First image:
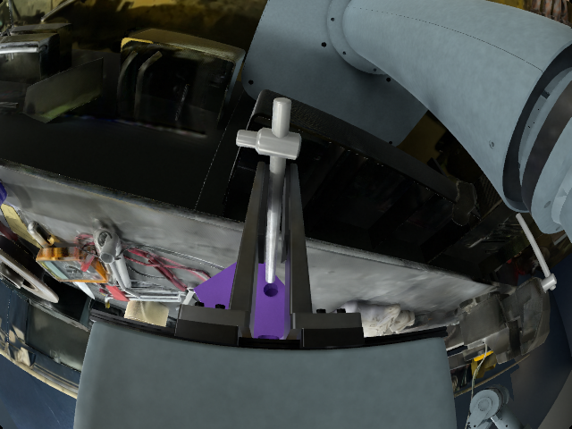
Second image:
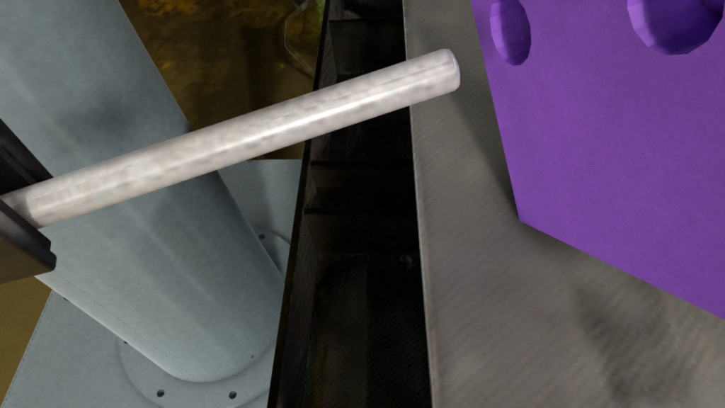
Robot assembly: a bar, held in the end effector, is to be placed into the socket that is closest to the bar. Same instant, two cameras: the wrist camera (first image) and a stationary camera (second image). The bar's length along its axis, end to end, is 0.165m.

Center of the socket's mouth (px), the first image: (270,289)
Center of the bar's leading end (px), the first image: (270,279)
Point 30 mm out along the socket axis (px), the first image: (267,276)
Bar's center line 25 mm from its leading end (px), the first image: (271,265)
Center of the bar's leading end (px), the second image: (454,67)
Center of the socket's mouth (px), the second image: (509,30)
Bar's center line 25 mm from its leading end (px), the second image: (343,103)
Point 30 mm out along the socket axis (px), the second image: (378,76)
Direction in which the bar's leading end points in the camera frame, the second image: [0.95, -0.31, 0.02]
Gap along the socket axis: 12.3 mm
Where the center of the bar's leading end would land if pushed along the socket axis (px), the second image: (504,49)
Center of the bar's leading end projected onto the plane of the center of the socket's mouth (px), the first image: (271,285)
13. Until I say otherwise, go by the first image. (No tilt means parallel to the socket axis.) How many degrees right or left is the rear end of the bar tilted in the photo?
8° right.
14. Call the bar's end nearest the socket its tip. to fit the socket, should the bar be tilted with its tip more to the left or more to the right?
right
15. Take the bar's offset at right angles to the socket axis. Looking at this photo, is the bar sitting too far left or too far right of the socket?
It's sitting too far right.
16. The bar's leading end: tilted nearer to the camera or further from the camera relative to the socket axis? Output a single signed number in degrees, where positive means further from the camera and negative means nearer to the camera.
-3
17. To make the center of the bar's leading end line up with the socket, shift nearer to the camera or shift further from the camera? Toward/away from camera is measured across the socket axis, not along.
Nearer
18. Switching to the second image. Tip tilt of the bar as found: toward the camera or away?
As found, the tip is tilted 8° toward the camera.
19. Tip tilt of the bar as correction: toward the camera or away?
As correction, the tip should be tilted 8° away from the camera.
